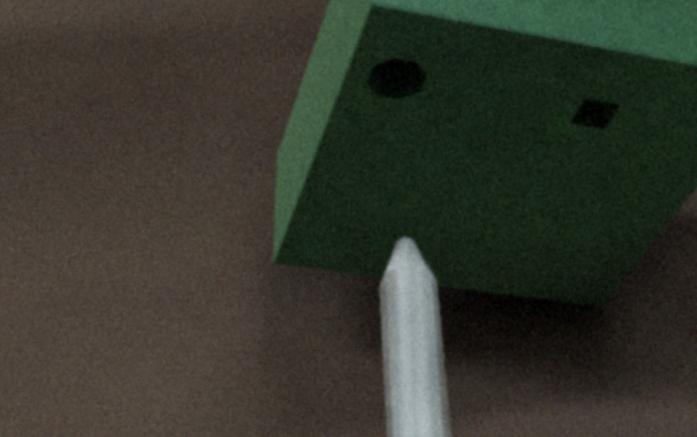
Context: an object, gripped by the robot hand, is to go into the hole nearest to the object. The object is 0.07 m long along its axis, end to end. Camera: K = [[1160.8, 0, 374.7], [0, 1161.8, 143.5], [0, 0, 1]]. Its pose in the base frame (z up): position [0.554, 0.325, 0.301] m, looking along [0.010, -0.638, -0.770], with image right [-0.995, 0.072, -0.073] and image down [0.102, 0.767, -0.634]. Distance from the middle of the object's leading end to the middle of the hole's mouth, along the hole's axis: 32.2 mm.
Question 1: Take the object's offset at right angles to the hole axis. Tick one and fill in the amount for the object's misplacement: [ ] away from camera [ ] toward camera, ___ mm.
Toward camera, 3 mm
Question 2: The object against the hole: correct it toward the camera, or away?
away
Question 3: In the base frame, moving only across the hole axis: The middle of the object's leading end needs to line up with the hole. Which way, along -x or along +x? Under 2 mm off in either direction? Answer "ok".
ok
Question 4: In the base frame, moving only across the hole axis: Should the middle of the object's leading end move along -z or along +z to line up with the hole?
-z
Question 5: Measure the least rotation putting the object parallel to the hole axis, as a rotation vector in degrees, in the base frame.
[-4, 0, -1]
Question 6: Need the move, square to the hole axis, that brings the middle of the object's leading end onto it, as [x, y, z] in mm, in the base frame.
[0.1, 0.0, -2.7]
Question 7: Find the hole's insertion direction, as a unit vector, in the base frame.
[-0.05, -1.00, 0.00]
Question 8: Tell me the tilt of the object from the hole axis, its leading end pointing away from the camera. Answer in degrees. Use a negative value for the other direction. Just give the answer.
4
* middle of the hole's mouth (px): [396, 79]
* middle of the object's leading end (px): [405, 241]
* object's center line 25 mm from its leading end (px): [416, 404]
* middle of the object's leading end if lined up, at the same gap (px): [405, 253]
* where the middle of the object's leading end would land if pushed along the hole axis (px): [396, 67]
